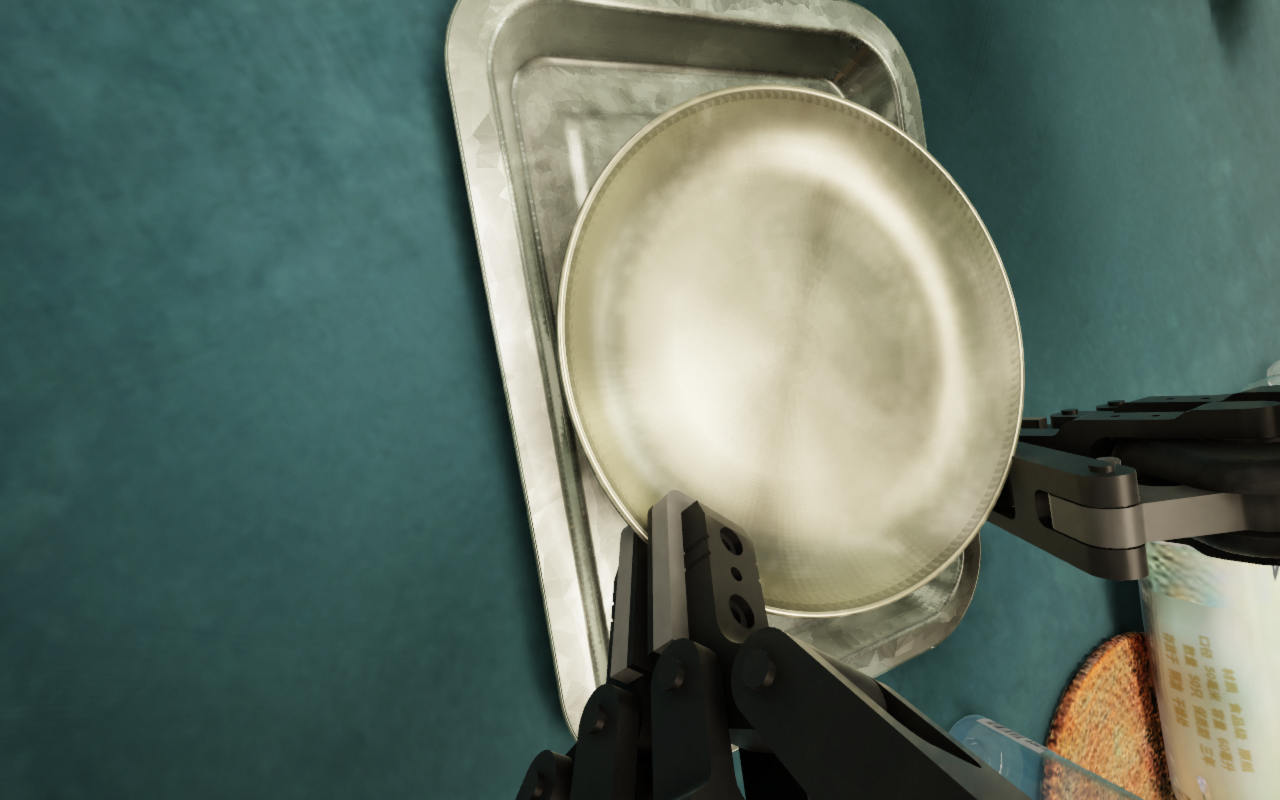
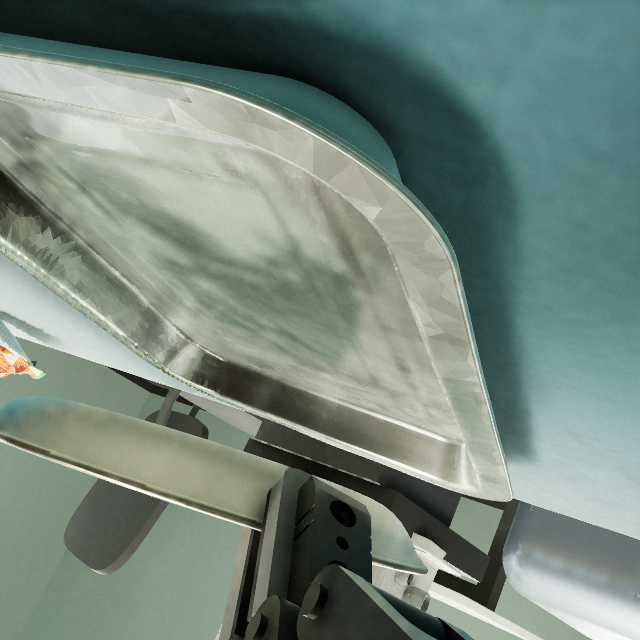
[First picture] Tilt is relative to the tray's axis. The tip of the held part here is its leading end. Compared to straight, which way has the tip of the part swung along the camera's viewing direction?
Away from the camera
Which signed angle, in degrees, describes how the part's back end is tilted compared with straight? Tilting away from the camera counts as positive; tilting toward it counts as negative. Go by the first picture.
-6°
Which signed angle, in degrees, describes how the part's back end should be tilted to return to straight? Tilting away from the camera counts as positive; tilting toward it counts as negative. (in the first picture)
+6°
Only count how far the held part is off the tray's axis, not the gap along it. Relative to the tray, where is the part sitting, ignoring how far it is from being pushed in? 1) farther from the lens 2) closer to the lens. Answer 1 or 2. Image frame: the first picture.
2
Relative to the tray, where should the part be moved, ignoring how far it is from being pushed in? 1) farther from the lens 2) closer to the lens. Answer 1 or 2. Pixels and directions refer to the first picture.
1
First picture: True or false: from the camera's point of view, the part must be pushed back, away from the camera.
True
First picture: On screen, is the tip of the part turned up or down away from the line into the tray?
down
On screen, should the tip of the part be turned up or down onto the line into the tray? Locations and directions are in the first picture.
up
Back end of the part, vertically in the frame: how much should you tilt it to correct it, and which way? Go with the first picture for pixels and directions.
6°, down
